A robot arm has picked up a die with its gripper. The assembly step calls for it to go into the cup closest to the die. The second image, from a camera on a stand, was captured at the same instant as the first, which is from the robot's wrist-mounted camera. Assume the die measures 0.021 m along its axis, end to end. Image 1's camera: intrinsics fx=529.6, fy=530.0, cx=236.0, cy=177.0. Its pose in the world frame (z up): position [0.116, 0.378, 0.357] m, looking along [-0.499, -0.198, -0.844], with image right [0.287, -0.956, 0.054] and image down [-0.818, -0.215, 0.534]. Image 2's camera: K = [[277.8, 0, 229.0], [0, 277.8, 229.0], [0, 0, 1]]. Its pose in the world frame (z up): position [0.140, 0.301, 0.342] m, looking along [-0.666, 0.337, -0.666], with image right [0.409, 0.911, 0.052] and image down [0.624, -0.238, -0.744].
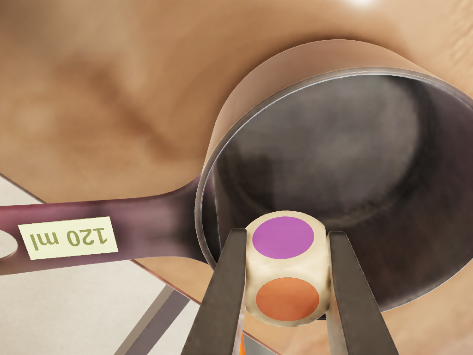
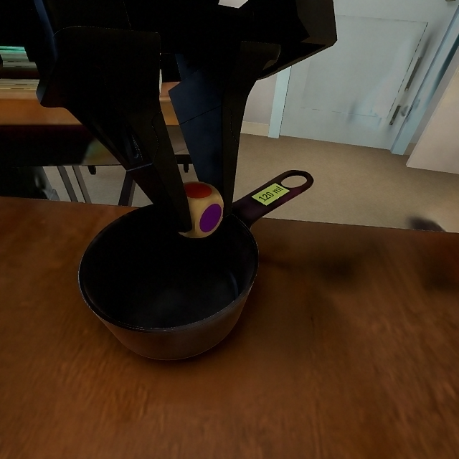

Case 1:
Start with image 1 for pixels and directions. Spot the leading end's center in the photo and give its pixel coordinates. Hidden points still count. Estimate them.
[285, 239]
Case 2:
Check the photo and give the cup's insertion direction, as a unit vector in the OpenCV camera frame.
[-0.05, -0.53, 0.84]
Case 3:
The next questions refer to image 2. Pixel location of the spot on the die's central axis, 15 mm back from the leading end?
[195, 201]
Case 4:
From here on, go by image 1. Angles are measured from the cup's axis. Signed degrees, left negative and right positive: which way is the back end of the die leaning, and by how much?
-6°
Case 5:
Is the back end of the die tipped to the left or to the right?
left
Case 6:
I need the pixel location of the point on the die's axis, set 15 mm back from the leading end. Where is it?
[286, 280]
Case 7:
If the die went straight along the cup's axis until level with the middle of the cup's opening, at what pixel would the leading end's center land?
[284, 235]
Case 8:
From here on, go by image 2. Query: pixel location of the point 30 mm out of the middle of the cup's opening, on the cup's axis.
[166, 200]
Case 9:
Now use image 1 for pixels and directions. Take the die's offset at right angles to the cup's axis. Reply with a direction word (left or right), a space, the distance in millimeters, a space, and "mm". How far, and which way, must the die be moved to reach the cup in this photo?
right 19 mm
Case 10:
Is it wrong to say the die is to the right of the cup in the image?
Yes
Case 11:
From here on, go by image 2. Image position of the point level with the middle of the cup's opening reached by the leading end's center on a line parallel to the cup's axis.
[195, 229]
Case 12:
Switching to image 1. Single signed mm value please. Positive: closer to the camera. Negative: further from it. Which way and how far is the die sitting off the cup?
-1
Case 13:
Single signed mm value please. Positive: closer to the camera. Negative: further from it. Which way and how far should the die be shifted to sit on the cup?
1
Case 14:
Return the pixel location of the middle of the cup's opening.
[351, 214]
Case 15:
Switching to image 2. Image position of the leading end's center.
[195, 226]
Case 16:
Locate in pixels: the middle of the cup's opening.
[172, 251]
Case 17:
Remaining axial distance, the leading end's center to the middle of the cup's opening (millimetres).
2 mm
